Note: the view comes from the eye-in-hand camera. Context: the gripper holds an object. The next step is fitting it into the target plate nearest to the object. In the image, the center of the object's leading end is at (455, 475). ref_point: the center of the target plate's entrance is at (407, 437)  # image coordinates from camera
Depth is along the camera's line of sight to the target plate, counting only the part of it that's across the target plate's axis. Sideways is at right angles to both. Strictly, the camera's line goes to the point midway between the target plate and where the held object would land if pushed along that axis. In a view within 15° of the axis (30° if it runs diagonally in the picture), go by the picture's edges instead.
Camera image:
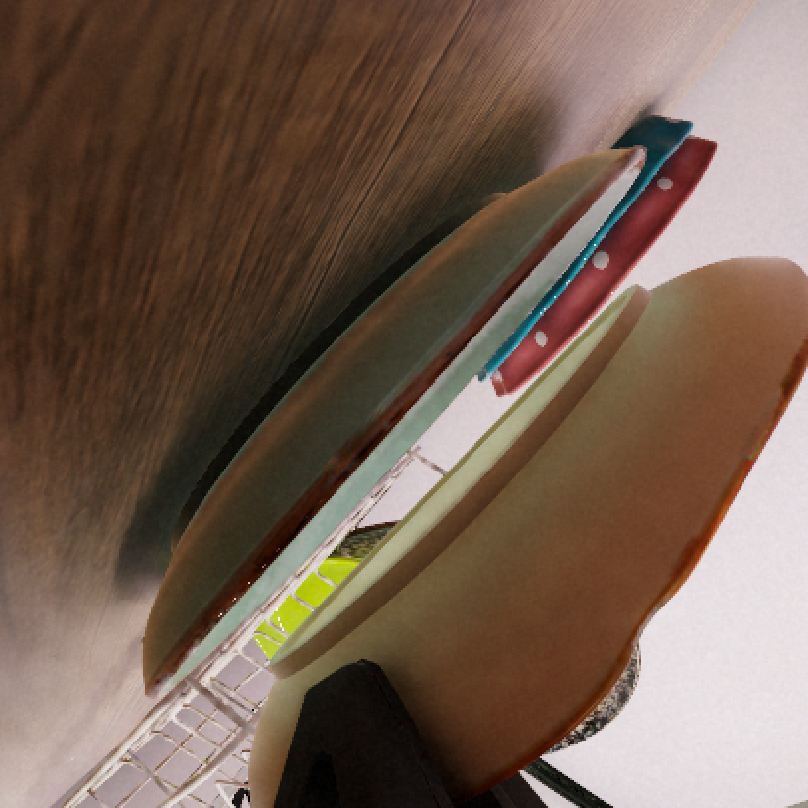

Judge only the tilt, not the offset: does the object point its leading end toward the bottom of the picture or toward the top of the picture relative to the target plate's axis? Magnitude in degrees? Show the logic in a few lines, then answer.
Leading end at (455, 475)
30 mm back along its center line: (537, 550)
If it were straight, that would be at (539, 547)
The difference has a component of 4.0 px toward the bottom of the picture
At about 3.74 px/mm, that's 4.0 / 3.74 = 1.1 mm
Its tail end leans asin(1.1 / 30) = 2° that way, so its leading end points toward the top of the picture
Answer: 2° up
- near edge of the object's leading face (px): (469, 486)
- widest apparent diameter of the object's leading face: 531 px
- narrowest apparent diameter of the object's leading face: 28 px
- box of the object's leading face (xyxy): [266, 282, 636, 665]
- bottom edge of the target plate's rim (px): (191, 664)
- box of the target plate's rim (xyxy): [163, 166, 631, 683]
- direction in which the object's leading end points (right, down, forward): [-0.72, -0.67, 0.18]
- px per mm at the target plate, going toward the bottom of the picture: 3.5
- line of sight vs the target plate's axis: 88°
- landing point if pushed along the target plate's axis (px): (407, 433)
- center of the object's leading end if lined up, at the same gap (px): (451, 475)
